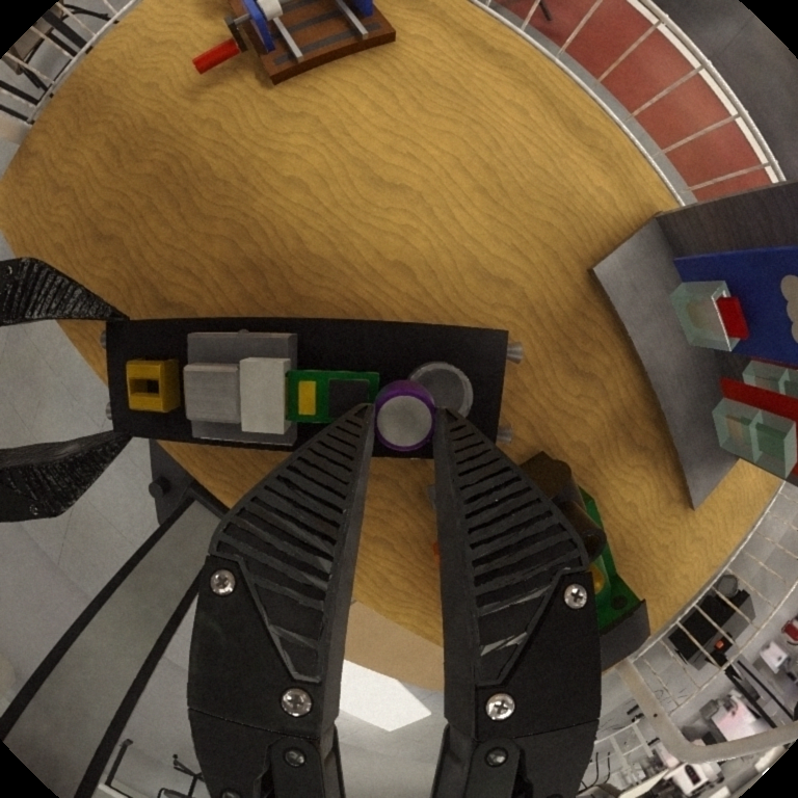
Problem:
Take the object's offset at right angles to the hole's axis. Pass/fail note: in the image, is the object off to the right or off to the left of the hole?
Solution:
Off to the left

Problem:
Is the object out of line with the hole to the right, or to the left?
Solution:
left

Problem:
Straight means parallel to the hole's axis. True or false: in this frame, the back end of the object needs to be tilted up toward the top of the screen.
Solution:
True

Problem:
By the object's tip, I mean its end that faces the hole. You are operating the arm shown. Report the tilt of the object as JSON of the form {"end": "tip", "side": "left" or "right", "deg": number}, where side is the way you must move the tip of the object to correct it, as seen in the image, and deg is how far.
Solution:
{"end": "tip", "side": "left", "deg": 3}

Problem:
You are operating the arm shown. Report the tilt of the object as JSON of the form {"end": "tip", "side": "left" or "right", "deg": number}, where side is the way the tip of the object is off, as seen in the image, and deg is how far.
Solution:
{"end": "tip", "side": "right", "deg": 3}
